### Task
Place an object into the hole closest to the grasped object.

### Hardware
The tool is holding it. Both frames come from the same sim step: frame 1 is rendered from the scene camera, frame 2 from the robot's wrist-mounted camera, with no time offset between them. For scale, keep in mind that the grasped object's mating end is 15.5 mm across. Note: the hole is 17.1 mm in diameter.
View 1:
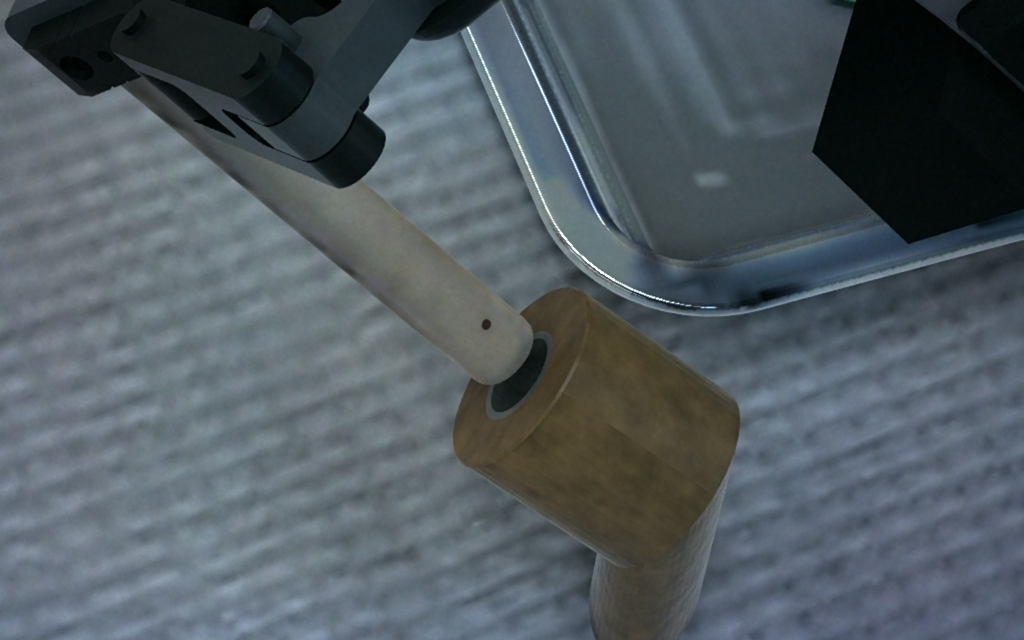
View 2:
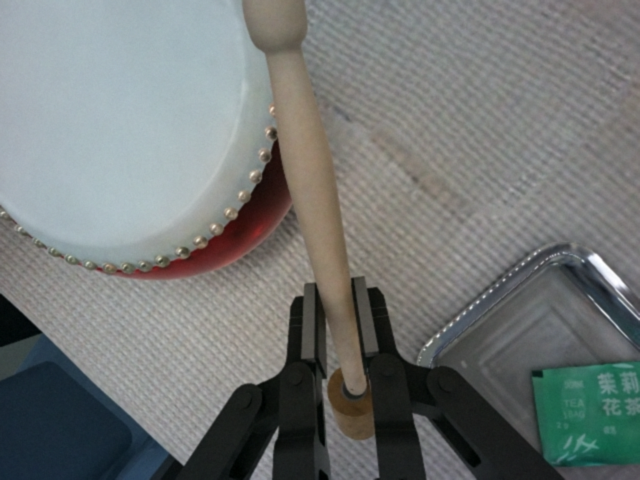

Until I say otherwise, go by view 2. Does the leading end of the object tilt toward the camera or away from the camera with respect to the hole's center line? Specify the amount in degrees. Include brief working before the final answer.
Leading end at (356,385)
50 mm back along its center line: (350,357)
If it were straight, that would be at (349,346)
The difference has a component of 10.3 px toward the camera
At about 1.38 px/mm, that's 10.3 / 1.38 = 7.5 mm
Its rear end leans asin(7.5 / 50) = 9° that way, so its leading end points away from the camera
So: away, 9°
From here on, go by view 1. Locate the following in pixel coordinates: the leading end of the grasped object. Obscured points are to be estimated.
(509,357)
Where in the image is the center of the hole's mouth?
(519,375)
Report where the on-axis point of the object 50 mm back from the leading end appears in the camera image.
(335,211)
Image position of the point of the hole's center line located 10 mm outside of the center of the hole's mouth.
(480,349)
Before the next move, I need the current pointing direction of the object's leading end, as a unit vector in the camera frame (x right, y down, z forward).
[0.66, 0.56, 0.49]
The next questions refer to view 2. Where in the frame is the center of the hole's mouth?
(353,388)
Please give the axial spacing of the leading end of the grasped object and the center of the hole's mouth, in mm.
3.2 mm
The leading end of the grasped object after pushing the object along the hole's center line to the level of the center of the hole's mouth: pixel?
(356,387)
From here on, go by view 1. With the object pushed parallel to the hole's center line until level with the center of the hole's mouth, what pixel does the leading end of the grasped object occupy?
(521,365)
